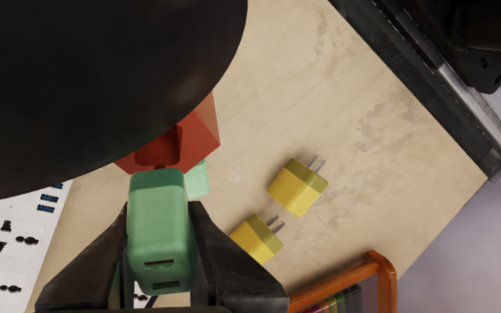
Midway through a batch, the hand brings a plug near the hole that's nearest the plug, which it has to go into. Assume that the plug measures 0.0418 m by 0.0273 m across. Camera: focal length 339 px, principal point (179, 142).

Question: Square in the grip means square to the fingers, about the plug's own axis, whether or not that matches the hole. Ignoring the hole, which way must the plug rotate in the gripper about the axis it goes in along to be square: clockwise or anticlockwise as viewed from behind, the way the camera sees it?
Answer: clockwise
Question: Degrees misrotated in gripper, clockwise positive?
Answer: -9°
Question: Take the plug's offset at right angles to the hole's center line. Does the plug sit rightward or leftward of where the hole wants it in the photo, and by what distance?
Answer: Rightward, 2.2 mm
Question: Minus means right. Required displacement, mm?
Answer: 2.2 mm
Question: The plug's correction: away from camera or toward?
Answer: Toward the camera.
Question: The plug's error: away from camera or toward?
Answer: Away from the camera.
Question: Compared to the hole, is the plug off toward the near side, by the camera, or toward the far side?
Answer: Toward the far side, 3.7 mm.
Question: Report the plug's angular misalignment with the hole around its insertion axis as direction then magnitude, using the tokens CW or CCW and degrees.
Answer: CCW 11
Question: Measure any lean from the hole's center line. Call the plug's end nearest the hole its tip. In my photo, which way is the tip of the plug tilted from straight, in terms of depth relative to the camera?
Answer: Away from the camera
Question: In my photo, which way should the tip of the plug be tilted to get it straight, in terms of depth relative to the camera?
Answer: Toward the camera
